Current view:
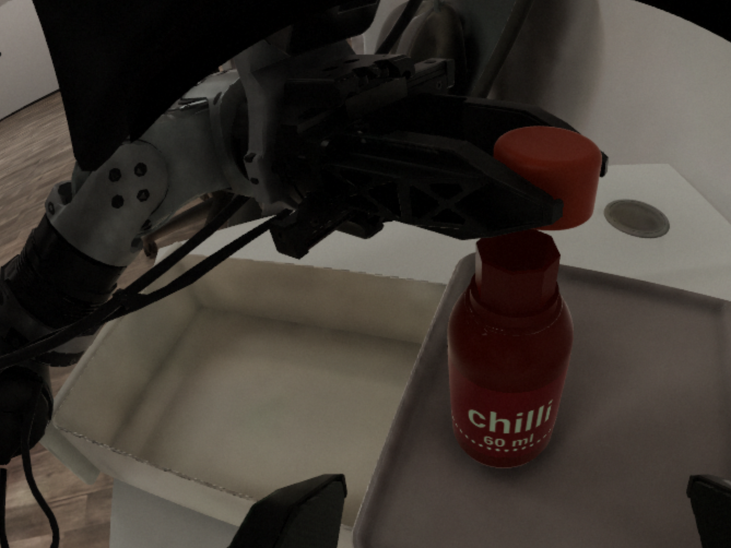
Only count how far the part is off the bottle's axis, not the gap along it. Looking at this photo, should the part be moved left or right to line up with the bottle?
It should be moved left.
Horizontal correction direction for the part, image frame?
left
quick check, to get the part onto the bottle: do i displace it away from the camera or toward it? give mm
toward the camera, 12.4 mm
